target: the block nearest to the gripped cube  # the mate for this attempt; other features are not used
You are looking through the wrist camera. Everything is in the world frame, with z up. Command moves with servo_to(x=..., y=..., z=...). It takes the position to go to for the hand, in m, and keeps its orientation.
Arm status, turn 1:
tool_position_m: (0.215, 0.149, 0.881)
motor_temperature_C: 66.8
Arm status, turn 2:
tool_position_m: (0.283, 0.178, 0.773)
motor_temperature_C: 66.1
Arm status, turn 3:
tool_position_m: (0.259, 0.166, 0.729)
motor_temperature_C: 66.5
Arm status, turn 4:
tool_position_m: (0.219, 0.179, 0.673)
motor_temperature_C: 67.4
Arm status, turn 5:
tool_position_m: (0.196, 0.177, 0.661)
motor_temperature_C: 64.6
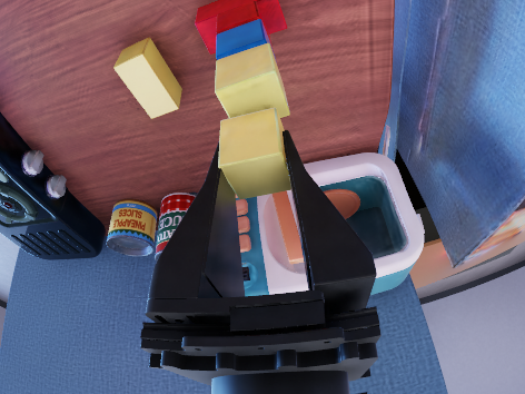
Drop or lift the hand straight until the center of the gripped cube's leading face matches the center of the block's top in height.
servo_to(x=0.196, y=0.177, z=0.657)

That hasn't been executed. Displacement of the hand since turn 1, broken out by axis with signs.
(-0.019, 0.028, -0.220)

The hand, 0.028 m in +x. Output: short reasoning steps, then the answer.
Now at (0.196, 0.177, 0.661)
Move by (0.028, 0.000, 0.000)
x: 0.196 + 0.028 = 0.224
y: 0.177 + 0.000 = 0.177
z: 0.661 + 0.000 = 0.661
Final answer: servo_to(x=0.224, y=0.177, z=0.661)
